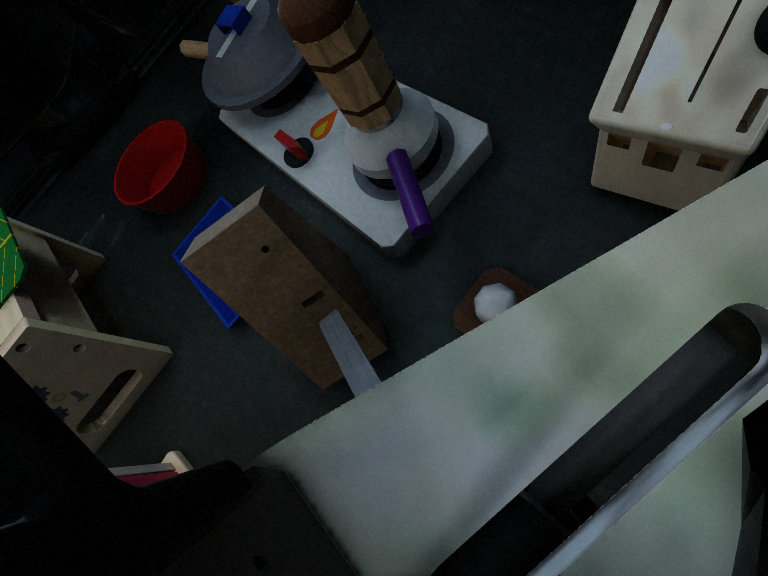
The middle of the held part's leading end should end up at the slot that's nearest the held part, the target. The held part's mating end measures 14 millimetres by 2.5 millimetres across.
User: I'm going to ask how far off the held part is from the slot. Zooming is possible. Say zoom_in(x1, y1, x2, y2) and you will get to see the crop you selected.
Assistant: zoom_in(230, 220, 400, 390)
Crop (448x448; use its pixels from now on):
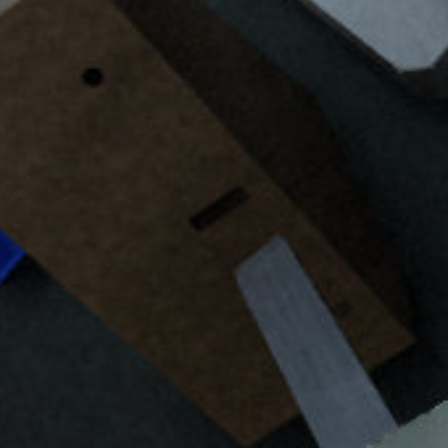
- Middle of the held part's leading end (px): x=257, y=252
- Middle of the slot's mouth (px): x=218, y=209
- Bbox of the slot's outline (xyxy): [186, 185, 251, 233]
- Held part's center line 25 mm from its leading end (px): x=293, y=317
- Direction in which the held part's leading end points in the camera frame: [-0.40, -0.46, 0.79]
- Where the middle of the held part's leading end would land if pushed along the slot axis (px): x=253, y=178
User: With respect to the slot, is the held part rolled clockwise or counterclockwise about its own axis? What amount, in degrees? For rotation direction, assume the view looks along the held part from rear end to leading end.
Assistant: 0.1° counterclockwise
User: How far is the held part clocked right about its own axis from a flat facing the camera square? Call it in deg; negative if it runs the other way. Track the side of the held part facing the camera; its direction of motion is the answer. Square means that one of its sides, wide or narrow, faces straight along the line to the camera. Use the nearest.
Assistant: -13.8
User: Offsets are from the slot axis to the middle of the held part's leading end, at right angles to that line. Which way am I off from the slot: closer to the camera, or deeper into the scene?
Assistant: Closer to the camera.
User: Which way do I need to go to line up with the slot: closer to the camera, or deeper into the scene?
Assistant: Deeper into the scene.
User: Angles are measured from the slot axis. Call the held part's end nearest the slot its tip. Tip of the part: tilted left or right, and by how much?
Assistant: Left by 14.5°
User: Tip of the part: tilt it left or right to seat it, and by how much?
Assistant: Right by 14.5°
